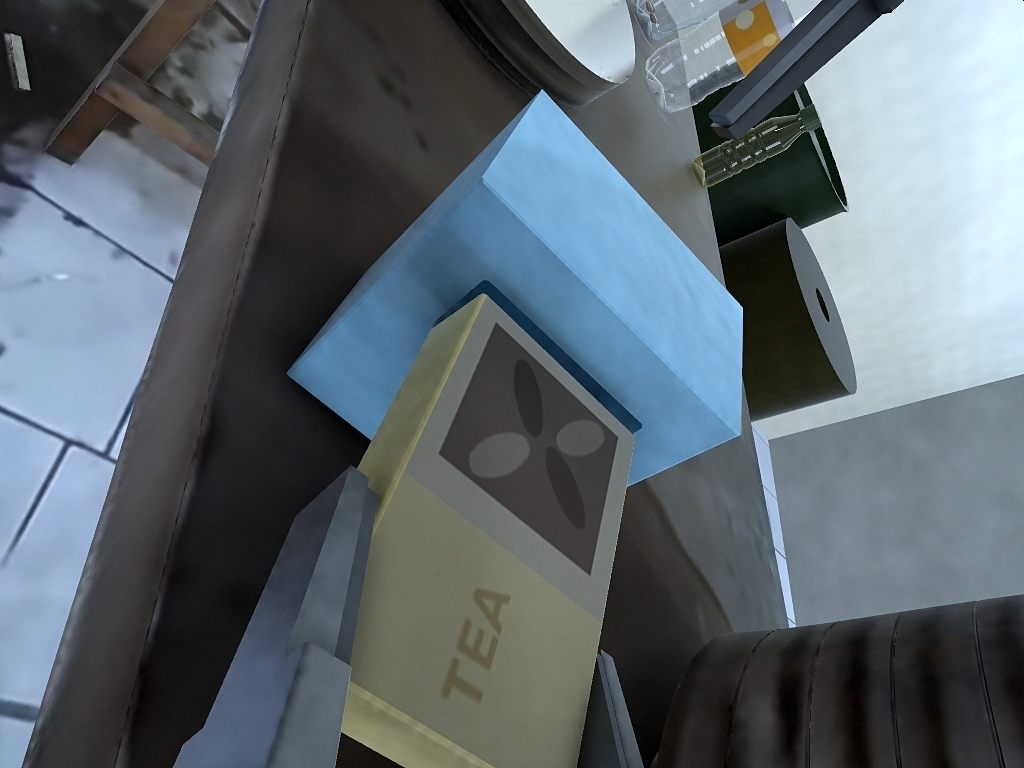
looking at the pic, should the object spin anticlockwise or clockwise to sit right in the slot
anticlockwise
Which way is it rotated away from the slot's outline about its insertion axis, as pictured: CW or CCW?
CW
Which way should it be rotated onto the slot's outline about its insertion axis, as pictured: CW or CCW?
CCW
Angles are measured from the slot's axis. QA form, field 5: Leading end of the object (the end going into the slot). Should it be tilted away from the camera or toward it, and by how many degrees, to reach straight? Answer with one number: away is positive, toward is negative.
3.6°
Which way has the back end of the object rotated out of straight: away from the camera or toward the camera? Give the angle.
Away from the camera, 3.6°
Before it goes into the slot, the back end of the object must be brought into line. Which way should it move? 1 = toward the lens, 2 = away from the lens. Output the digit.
1
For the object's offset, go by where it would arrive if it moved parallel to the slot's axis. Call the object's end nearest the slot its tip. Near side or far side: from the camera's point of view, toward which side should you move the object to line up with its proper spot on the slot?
Far side
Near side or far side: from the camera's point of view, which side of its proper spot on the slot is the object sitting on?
Near side
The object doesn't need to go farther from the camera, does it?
Yes, it does.
